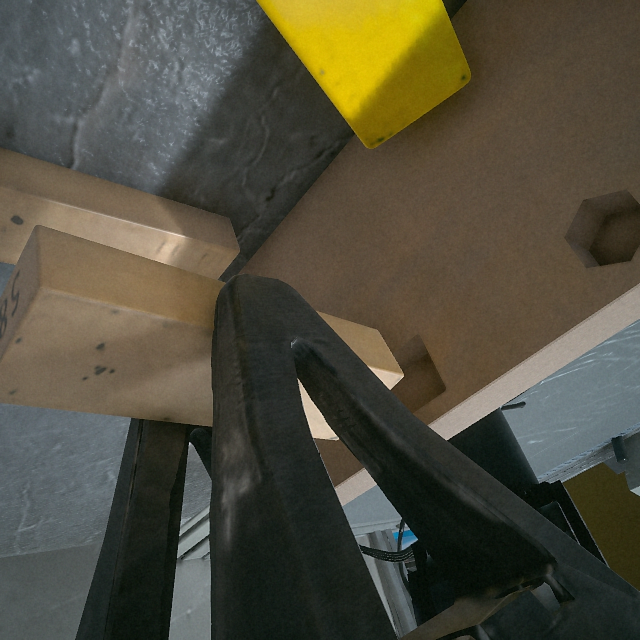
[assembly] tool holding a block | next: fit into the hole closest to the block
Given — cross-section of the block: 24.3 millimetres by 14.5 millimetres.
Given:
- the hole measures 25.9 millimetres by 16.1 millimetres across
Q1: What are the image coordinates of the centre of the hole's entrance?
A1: (395, 388)

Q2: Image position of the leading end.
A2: (358, 385)

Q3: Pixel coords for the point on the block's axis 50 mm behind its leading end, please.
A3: (162, 344)

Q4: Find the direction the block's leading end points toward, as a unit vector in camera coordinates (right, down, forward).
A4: [0.73, 0.22, 0.64]

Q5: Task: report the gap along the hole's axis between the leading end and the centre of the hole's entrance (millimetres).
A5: 14 mm

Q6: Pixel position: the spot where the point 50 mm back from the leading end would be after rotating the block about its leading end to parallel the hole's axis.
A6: (159, 368)

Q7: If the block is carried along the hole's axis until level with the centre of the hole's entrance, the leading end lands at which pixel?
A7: (396, 388)

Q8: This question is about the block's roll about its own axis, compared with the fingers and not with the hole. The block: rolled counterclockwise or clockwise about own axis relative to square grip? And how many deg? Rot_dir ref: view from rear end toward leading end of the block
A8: counterclockwise, 10 deg

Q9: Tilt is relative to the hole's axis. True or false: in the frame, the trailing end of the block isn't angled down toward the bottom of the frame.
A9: True

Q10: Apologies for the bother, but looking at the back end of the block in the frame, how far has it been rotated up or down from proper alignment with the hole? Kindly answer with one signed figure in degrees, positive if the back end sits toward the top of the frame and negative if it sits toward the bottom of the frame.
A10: +5°

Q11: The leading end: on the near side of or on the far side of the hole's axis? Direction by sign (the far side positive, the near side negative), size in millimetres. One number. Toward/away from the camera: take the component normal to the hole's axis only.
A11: 0

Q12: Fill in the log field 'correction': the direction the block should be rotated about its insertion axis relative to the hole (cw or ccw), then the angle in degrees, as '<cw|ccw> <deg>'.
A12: cw 9

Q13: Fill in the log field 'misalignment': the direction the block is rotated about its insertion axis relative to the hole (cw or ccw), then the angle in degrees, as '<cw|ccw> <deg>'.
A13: ccw 9

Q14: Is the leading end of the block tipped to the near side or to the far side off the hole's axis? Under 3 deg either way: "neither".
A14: neither
